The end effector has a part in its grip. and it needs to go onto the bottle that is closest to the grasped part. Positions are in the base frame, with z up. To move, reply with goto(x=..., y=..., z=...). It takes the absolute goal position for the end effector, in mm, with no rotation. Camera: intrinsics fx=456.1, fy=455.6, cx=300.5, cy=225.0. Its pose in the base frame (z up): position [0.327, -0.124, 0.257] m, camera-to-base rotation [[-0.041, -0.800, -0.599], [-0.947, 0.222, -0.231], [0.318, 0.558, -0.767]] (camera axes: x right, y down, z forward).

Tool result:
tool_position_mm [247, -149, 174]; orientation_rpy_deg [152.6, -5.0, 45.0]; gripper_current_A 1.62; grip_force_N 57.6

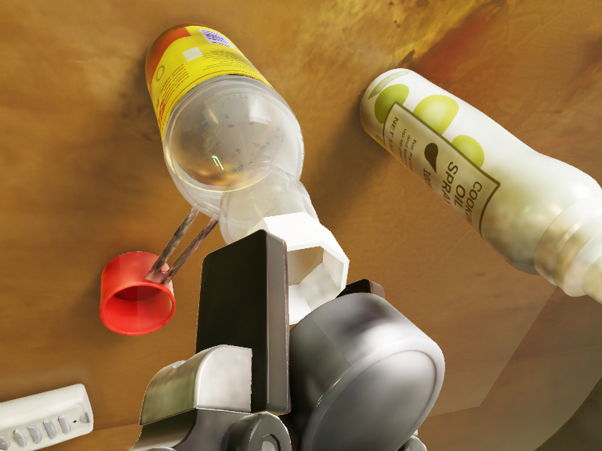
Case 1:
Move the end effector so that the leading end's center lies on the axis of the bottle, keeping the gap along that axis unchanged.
goto(x=247, y=-149, z=174)
